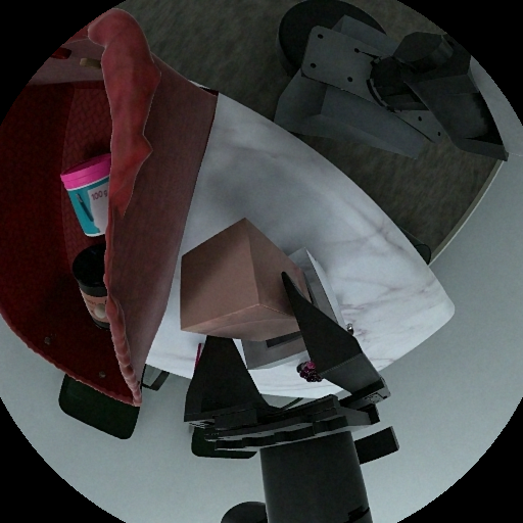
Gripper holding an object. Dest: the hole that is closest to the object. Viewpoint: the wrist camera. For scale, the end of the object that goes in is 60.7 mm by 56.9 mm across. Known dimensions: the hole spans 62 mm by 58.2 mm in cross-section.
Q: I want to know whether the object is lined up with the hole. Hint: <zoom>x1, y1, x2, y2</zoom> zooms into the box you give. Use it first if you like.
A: <zoom>190, 220, 360, 390</zoom>
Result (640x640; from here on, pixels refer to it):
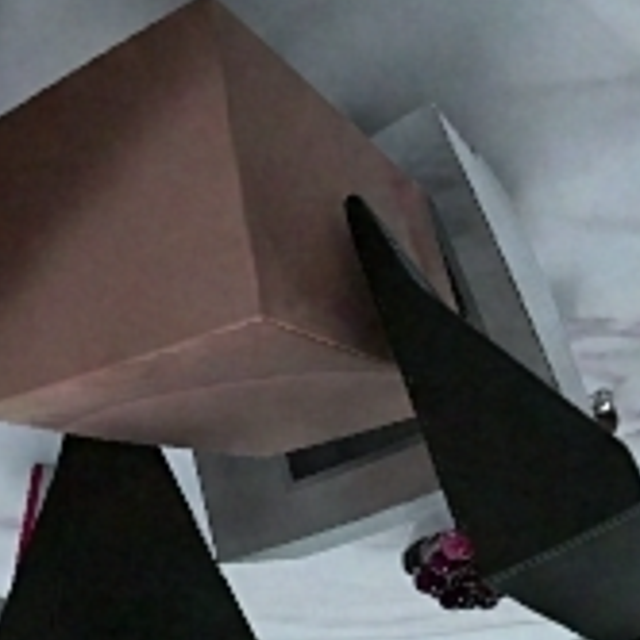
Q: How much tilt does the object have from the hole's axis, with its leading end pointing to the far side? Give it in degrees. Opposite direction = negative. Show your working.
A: Leading end at (345, 326)
50 mm back along its center line: (239, 281)
If it were straight, that would be at (237, 274)
The difference has a component of 4.7 px to the near side
At about 3.8 px/mm, that's 4.7 / 3.8 = 1.2 mm
Its rear end leans asin(1.2 / 50) = 1° that way, so its leading end points to the far side
Final answer: 1
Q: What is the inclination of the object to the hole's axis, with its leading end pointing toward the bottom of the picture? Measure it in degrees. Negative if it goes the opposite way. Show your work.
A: Leading end at (345, 326)
50 mm back along its center line: (239, 281)
If it were straight, that would be at (237, 274)
The difference has a component of 5.4 px toward the bottom of the picture
At about 4.8 px/mm, that's 5.4 / 4.8 = 1.1 mm
Its rear end leans asin(1.1 / 50) = 1° that way, so its leading end points toward the top of the picture
Final answer: -1
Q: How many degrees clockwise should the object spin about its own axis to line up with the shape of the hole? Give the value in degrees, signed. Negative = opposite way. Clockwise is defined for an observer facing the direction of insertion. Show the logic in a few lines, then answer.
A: Across its leading end, its midline runs from (324, 230) to (367, 430)
Matched to the hole, that would run from (314, 235) to (378, 427)
So it's rolled about 6° clockwise
Final answer: -6
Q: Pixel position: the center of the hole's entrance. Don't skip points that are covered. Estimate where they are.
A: (361, 345)
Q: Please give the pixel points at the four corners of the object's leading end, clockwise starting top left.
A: (233, 266), (424, 189), (481, 396), (264, 458)
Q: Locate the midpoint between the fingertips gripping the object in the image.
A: (230, 298)
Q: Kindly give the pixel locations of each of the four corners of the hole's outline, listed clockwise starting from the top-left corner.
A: (245, 300), (425, 207), (501, 397), (293, 482)
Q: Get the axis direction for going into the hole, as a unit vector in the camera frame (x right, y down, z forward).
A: [0.52, 0.40, 0.75]
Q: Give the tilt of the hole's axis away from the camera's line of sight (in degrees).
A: 28°
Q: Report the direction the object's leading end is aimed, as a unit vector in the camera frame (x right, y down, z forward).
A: [0.51, 0.37, 0.77]
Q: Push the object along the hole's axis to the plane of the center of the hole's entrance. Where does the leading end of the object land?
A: (364, 335)
